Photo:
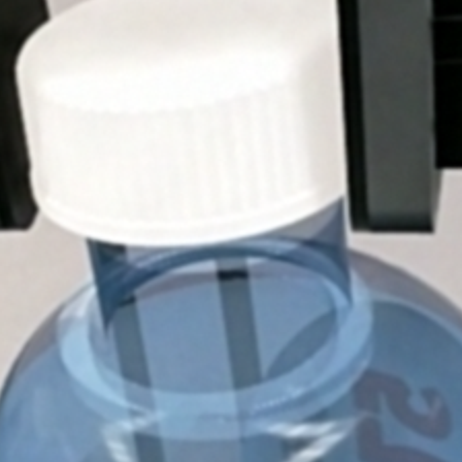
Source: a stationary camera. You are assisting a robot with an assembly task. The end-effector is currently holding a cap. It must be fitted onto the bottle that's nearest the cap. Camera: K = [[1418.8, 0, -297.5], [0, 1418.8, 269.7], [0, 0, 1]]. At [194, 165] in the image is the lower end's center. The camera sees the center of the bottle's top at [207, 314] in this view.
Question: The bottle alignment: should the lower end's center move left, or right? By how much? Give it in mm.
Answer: Left, 0.9 mm
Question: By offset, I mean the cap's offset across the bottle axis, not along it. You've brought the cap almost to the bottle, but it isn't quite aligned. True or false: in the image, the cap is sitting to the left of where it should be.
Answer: False
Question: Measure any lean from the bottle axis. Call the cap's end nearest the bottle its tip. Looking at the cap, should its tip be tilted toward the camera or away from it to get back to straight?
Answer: away
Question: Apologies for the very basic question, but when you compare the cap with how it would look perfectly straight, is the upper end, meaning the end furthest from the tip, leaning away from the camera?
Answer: Yes
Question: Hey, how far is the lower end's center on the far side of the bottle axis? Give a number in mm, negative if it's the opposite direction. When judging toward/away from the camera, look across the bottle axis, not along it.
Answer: 1.9
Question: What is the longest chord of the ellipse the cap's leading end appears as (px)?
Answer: 338 px
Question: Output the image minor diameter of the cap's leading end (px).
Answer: 145 px
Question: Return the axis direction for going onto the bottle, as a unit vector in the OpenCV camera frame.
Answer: [0.30, 0.80, 0.52]
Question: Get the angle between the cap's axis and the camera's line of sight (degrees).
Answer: 63 degrees
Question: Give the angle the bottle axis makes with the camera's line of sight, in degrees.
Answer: 52 degrees
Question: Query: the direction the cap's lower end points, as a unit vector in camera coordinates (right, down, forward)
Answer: [0.27, 0.85, 0.45]
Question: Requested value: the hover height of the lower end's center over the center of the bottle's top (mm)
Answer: 17.4 mm
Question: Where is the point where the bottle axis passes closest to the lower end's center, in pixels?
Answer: [186, 177]
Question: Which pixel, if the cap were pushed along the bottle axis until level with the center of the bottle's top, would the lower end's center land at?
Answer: [214, 303]
